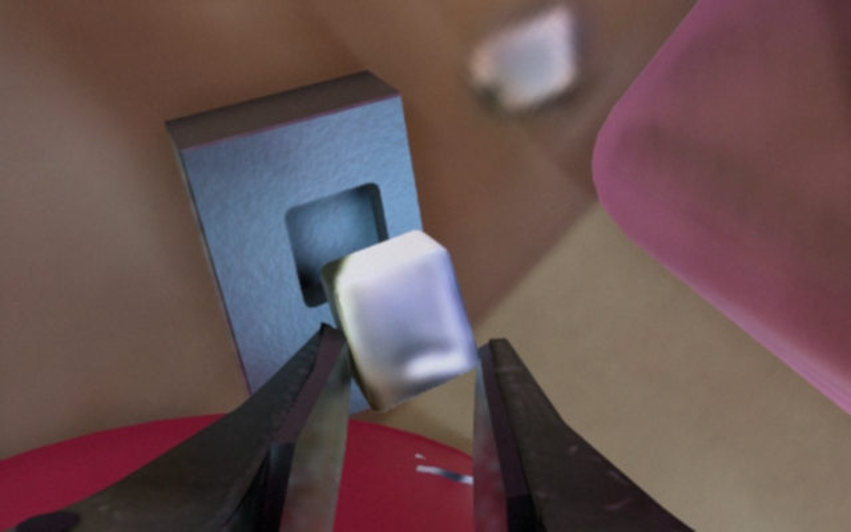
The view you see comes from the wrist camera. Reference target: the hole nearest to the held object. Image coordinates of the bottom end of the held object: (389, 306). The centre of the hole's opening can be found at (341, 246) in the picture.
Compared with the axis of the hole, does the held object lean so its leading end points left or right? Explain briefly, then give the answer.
Leading end at (389, 306)
10 mm back along its center line: (403, 322)
If it were straight, that would be at (409, 333)
The difference has a component of 5.9 px left
At about 5.93 px/mm, that's 5.9 / 5.93 = 1.0 mm
Its back end leans asin(1.0 / 10) = 6° that way, so its leading end points right
Answer: right
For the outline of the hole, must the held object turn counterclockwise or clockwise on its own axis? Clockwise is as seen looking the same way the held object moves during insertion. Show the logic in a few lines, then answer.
Across its leading end, its midline runs from (335, 326) to (441, 287)
Matched to the hole, that would run from (334, 323) to (442, 290)
So it's rolled about 3° counterclockwise
Answer: clockwise
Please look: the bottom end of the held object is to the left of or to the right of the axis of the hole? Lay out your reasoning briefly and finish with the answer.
Leading end at (389, 306), hole at (341, 246)
Gap along the axis ≈ 33.4 mm
Pushed straight in, it lands at (333, 235)
Its miss has a component of 7.1 px left
Scale that way ≈ 4.8 px/mm
Offset = 7.1 / 4.8 = 1.5 mm
Answer: left
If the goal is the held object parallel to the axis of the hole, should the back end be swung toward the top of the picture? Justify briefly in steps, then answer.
Leading end at (389, 306)
10 mm back along its center line: (403, 322)
If it were straight, that would be at (409, 333)
The difference has a component of 11.8 px toward the top of the picture
At about 5.47 px/mm, that's 11.8 / 5.47 = 2.2 mm
Its back end leans asin(2.2 / 10) = 13° that way, so its leading end points toward the bottom of the picture
Answer: no
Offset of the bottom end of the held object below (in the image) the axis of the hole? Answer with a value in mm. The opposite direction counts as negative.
-2.5
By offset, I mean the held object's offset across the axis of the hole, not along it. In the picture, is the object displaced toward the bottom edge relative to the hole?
No
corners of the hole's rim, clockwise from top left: (281, 208), (378, 180), (396, 280), (305, 309)
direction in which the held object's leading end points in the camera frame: [-0.26, -0.20, 0.94]
